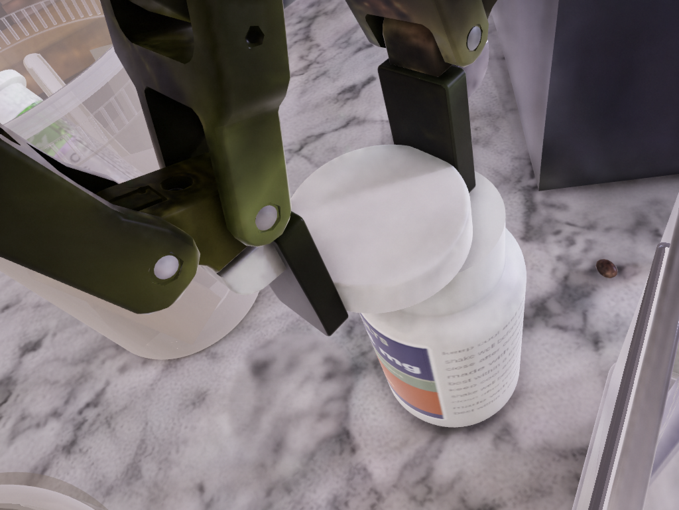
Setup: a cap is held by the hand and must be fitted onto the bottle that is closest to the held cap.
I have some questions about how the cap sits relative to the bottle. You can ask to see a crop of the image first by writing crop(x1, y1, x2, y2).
crop(180, 60, 600, 480)
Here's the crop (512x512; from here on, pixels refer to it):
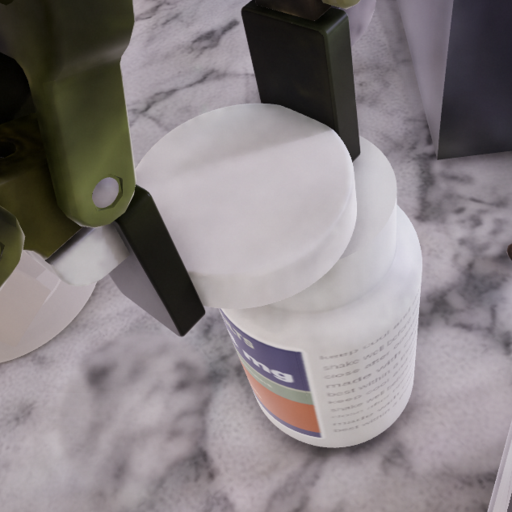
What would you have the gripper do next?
Move the cap 12.9 mm right and 5.9 mm to the far side. Then guide it straight on.
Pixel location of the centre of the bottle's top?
x=300, y=190
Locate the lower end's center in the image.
x=244, y=215
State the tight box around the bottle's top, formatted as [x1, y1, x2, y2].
[209, 125, 396, 266]
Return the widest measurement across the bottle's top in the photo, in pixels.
188 px
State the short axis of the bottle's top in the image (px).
141 px
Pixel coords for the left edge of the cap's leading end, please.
x=139, y=238
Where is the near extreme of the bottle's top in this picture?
x=319, y=265
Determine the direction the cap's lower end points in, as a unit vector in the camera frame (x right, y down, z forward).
[0.24, 0.60, 0.77]
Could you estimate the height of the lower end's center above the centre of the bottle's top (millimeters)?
3.0 mm
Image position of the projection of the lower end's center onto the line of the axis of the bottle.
x=298, y=181
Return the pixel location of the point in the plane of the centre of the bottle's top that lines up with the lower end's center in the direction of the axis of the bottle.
x=246, y=223
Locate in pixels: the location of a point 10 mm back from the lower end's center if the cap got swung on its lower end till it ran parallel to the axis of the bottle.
x=235, y=184
